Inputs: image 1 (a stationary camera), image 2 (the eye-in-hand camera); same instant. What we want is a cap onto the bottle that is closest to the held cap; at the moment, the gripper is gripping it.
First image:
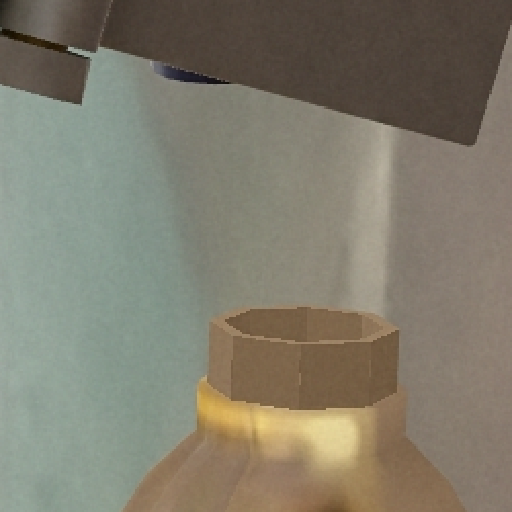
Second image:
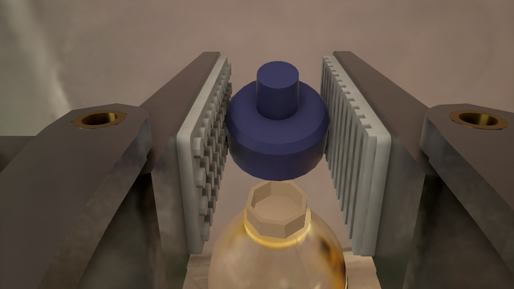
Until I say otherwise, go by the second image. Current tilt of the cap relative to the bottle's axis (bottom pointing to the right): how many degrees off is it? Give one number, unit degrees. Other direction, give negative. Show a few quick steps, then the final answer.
Bottom at [276, 140]
20 mm back along its center line: [277, 81]
If it were straight, that would be at [276, 72]
The difference has a component of 1.4 px to the right
At about 4.55 px/mm, that's 1.4 / 4.55 = 0.3 mm
Its rear end leans asin(0.3 / 20) = 1° that way, so its bottom points to the left
Answer: -1

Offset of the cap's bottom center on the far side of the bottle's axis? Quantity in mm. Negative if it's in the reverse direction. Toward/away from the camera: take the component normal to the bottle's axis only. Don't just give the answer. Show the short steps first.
The second image: bottom at [276, 140], bottle at [277, 200]
The first image: bottom at [271, 53], bottle at [304, 324]
Let g be the gap along the axis, d the offset away from the second image's camera, and s the offset to the right in the second image
s ≈ -0.1 mm
In the second image it looks 15.1 mm out along the axis: 0.66 g + 0.75 d = 15.1
In the first image it looks 27.7 mm out along the axis: 0.98 g + 0.1 d - 0.18 s = 27.7
Solving: g = 28.8 mm, d = -5.2 mm
Answer: -5.2

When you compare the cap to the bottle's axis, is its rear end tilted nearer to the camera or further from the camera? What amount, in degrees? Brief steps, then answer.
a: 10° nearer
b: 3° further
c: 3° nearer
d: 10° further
Bottom at [276, 140]
20 mm back along its center line: [277, 81]
If it were straight, that would be at [276, 72]
The difference has a component of 7.9 px nearer to the camera
At about 2.35 px/mm, that's 7.9 / 2.35 = 3.4 mm
Its rear end leans asin(3.4 / 20) = 10° that way, so its bottom points further from the camera
Answer: a
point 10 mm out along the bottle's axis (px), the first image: [308, 230]
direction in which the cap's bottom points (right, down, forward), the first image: [0.10, 0.96, 0.26]
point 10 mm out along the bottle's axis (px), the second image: [277, 178]
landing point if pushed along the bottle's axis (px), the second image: [276, 212]
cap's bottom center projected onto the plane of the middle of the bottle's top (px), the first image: [261, 327]
